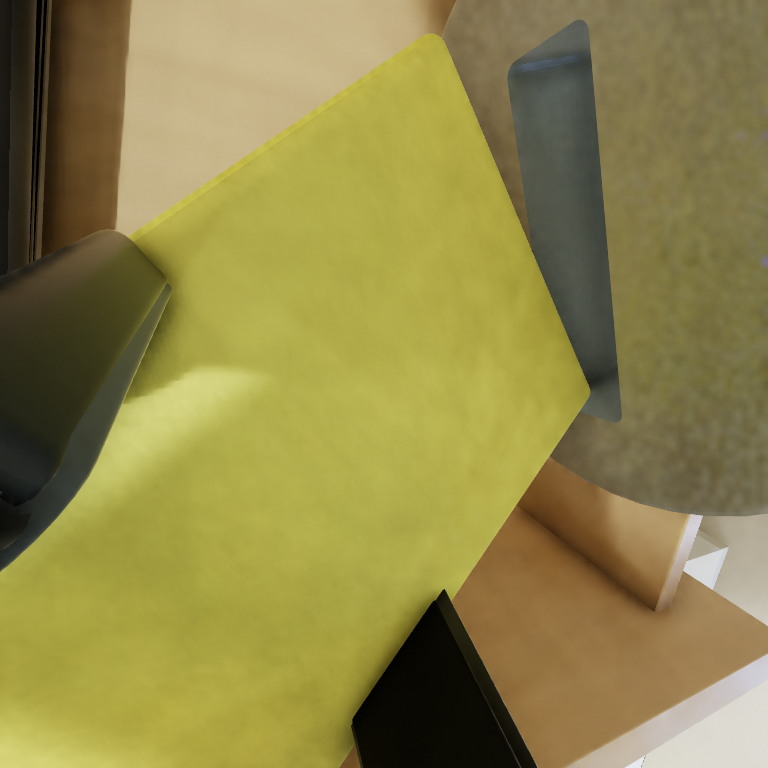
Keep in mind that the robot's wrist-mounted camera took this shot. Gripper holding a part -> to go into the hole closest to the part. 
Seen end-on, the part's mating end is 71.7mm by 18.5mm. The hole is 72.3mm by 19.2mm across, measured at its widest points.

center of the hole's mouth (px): [567, 253]
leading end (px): [497, 253]
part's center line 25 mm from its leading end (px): [416, 341]
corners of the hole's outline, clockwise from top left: [505, 66], [587, 13], [625, 426], [555, 403]
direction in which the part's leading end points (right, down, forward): [0.63, -0.69, 0.35]
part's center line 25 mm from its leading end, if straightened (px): [381, 294]
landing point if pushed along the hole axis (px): [557, 233]
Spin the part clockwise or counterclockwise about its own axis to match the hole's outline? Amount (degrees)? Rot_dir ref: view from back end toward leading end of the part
1° counterclockwise
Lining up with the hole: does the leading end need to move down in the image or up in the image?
down
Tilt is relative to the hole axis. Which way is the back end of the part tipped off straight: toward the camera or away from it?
The back end is tipped toward the camera.
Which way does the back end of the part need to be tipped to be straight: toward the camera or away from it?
The back end needs to be tipped away from the camera.
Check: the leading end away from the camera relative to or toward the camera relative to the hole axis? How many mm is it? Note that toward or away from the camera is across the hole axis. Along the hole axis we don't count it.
1.1 mm away
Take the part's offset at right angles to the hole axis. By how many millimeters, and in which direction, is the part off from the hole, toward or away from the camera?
1.1 mm away from the camera
